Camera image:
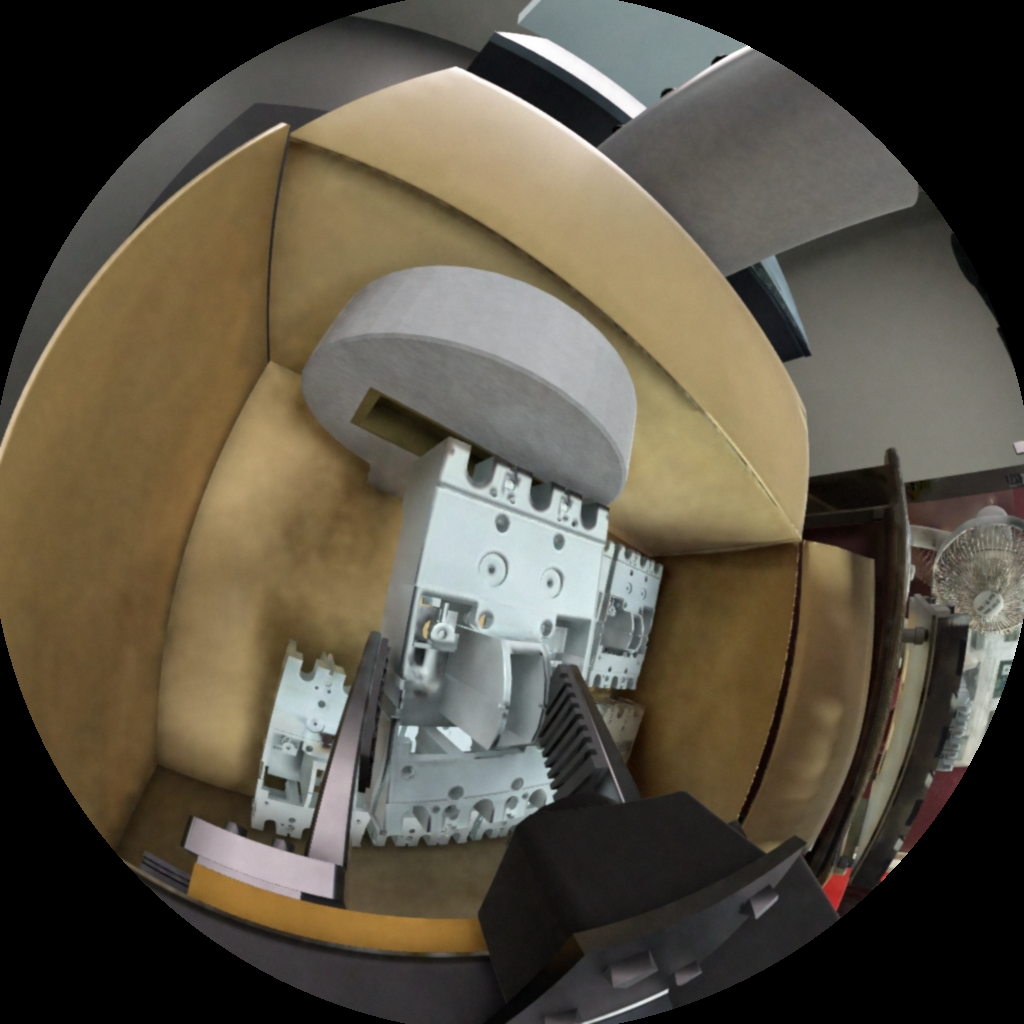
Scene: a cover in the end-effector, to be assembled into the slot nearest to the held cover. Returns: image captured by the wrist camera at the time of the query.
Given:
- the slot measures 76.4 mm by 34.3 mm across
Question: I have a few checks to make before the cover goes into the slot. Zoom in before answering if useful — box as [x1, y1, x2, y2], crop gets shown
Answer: [180, 290, 790, 900]
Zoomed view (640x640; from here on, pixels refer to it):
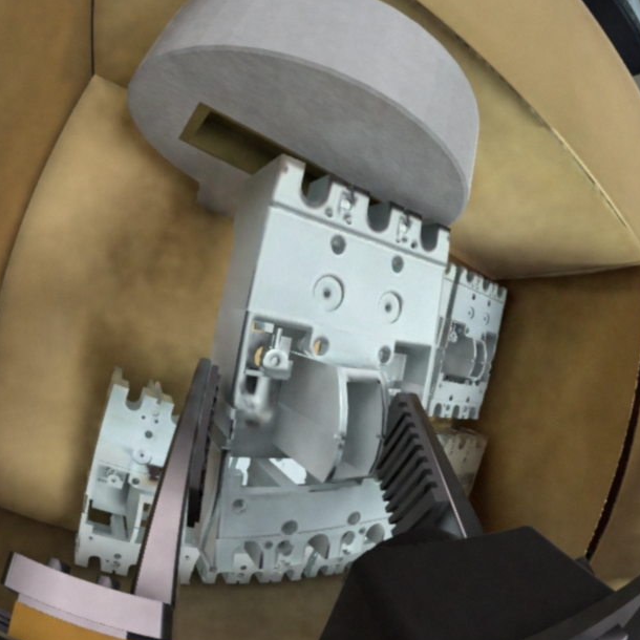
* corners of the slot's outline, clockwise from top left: (210, 110), (388, 207), (340, 217), (189, 142)
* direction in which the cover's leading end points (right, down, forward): [0.17, -0.95, 0.26]
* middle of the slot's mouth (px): (287, 173)
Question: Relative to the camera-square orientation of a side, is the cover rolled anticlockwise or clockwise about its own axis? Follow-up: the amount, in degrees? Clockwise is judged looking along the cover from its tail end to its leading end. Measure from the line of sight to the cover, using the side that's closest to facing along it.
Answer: 32.5 degrees clockwise
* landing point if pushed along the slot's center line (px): (355, 192)
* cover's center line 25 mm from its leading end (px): (340, 270)
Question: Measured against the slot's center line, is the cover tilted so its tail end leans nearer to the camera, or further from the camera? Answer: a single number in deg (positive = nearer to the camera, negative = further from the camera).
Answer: -0.2
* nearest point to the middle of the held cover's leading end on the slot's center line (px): (282, 185)
